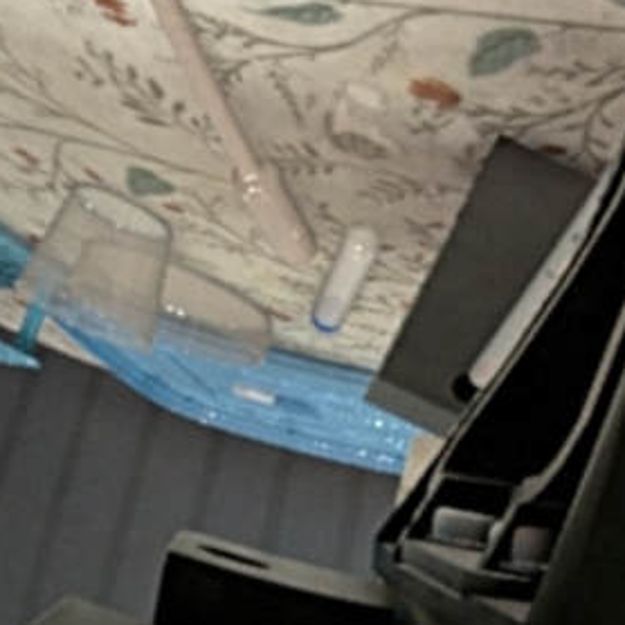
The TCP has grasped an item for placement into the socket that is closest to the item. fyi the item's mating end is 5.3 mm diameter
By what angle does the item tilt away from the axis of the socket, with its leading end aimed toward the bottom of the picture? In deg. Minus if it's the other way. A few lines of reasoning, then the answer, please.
Leading end at (480, 379)
30 mm back along its center line: (520, 324)
If it were straight, that would be at (515, 347)
The difference has a component of 24.5 px toward the top of the picture
At about 5.02 px/mm, that's 24.5 / 5.02 = 4.9 mm
Its back end leans asin(4.9 / 30) = 9° that way, so its leading end points toward the bottom of the picture
=> 9
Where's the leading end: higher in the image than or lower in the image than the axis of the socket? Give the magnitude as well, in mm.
2.6 mm higher
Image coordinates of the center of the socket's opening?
(468, 388)
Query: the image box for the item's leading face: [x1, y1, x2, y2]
[468, 369, 491, 389]
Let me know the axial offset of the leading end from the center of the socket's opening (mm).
0.2
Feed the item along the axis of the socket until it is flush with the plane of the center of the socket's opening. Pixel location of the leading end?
(480, 379)
